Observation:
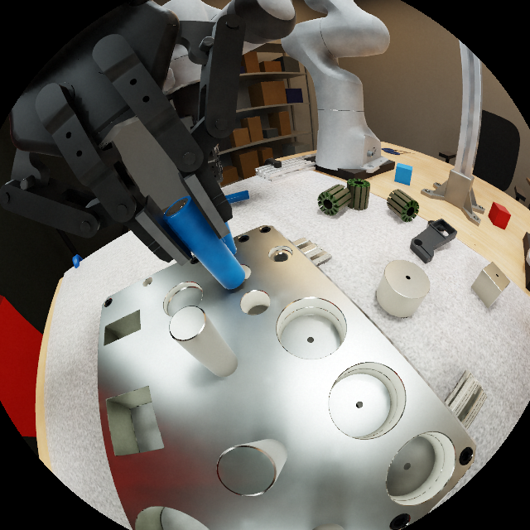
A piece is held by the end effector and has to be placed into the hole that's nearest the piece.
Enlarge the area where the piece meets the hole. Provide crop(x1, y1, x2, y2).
crop(140, 170, 290, 320)
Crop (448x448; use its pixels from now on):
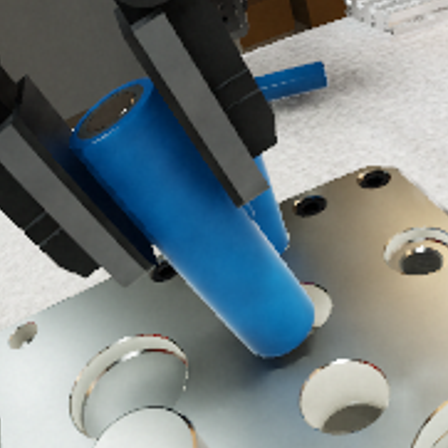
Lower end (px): [280, 324]
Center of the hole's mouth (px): [292, 310]
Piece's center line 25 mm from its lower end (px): [223, 255]
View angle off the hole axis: 47°
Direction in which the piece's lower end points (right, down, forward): [0.36, 0.60, 0.72]
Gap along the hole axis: 0.3 cm
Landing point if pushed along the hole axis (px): [284, 334]
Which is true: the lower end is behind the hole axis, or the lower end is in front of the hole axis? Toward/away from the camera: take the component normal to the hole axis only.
In front
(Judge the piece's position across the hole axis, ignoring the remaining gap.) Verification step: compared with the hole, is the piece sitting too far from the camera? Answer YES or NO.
NO
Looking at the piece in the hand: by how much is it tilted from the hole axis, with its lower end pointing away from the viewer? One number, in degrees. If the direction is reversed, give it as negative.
+2
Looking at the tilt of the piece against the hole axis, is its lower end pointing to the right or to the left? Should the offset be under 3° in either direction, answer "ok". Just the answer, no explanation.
Right
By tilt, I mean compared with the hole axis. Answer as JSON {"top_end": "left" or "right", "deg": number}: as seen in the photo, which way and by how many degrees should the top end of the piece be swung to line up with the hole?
{"top_end": "right", "deg": 14}
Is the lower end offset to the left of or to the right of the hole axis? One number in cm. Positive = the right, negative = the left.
-0.4
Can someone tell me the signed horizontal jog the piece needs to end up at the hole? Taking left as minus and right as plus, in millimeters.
+4 mm
